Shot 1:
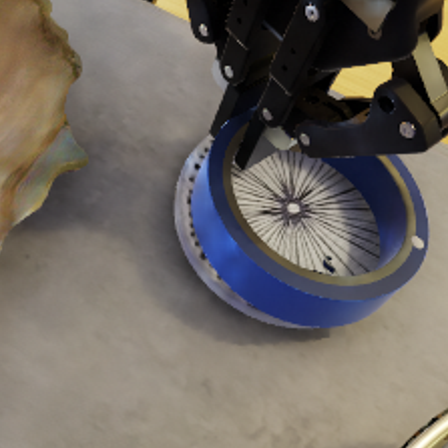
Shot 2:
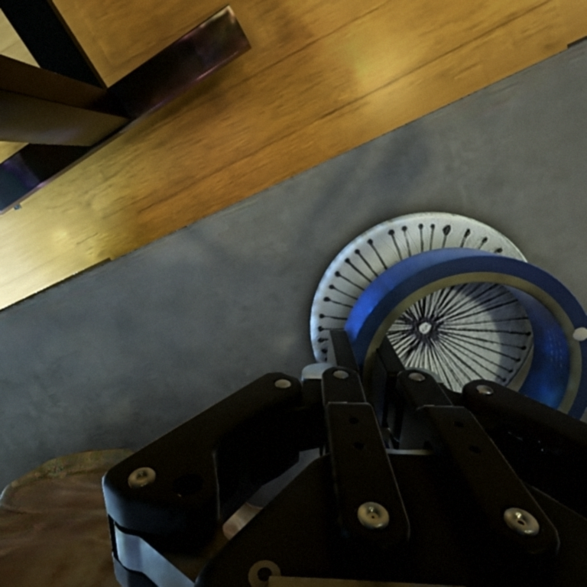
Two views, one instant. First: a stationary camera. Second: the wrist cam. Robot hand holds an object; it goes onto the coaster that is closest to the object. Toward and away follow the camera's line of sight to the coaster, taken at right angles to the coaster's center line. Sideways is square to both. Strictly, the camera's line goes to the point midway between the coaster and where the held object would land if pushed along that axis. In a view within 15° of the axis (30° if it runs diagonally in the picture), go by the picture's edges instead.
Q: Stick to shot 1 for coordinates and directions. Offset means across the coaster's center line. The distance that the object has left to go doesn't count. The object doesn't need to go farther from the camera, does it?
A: Yes, it does.

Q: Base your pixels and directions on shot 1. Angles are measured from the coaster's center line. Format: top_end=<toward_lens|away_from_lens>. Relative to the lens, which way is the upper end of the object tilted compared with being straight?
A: top_end=away_from_lens

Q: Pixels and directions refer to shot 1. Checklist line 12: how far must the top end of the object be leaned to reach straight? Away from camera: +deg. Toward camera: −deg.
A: -5°

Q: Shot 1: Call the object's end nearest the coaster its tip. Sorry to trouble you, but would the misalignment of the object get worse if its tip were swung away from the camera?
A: No

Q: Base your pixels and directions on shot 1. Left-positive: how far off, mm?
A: -5.2 mm

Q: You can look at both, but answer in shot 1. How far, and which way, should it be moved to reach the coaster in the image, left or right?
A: 5.2 mm left

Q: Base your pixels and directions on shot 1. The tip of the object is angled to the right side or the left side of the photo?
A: It is angled to the left side.

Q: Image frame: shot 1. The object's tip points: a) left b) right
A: a

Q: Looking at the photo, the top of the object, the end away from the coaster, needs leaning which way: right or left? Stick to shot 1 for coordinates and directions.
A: left
